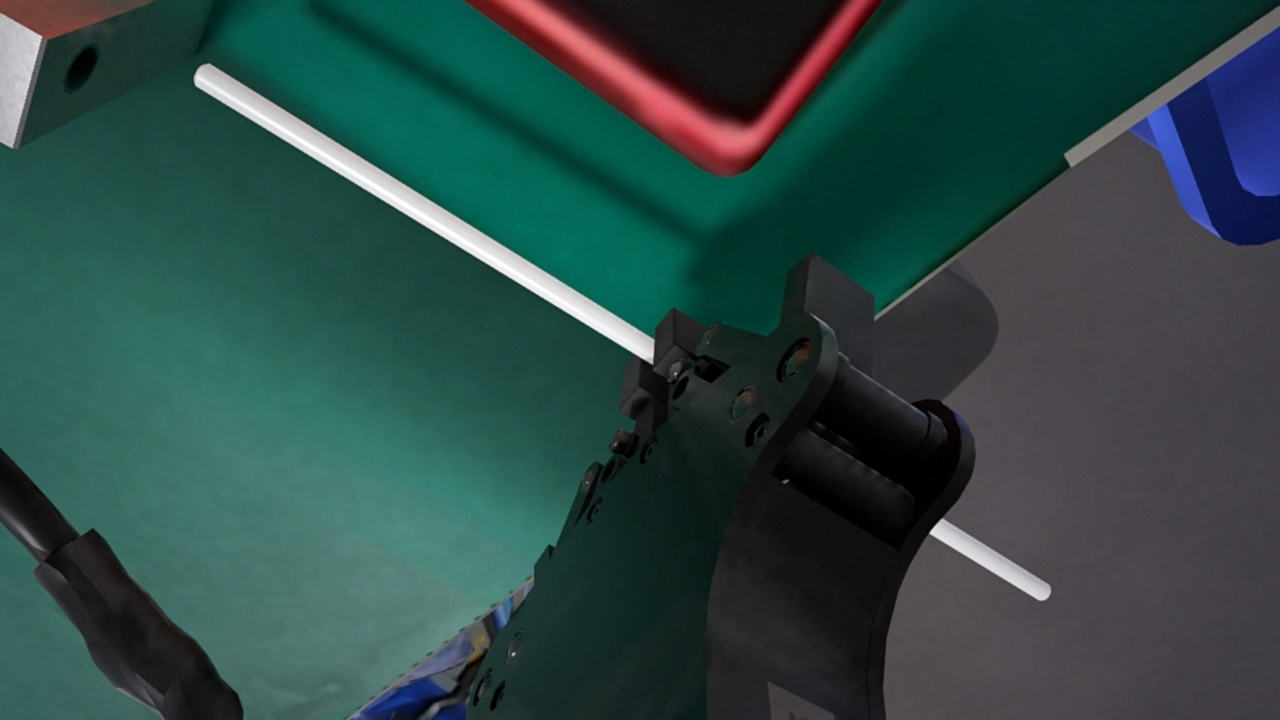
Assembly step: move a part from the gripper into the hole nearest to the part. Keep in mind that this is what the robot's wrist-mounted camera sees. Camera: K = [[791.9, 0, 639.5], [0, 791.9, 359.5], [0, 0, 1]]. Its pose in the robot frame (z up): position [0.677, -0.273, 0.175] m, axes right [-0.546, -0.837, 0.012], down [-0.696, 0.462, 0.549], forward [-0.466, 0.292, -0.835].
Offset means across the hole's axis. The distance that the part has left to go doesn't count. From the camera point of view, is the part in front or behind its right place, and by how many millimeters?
Behind, 14.2 mm
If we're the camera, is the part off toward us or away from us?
away from us
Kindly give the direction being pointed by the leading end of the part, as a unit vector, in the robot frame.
[0.92, 0.38, -0.06]
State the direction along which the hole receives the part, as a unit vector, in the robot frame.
[0.93, 0.37, 0.00]
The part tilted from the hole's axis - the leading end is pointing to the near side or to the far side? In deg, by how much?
far side, 3 deg
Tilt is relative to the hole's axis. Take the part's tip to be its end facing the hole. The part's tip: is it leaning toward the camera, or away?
away
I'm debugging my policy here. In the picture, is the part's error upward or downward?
Upward
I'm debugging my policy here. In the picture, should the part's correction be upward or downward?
Downward
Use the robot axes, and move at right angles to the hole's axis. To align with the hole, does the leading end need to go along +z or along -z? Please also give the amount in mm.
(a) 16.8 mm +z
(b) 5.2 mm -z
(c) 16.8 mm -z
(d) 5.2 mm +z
a
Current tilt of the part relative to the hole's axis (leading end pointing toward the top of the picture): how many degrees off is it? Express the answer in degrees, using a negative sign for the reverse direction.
1
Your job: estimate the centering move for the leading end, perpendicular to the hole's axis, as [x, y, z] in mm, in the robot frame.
[-0.5, 1.3, 16.8]
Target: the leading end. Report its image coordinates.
(199, 73)
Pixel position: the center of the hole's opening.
(82, 68)
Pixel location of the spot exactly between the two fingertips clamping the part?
(684, 355)
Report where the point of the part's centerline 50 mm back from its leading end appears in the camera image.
(449, 226)
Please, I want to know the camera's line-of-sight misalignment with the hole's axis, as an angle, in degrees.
70 deg
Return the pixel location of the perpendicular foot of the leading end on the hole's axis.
(149, 106)
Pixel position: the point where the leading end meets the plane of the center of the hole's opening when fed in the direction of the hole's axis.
(140, 37)
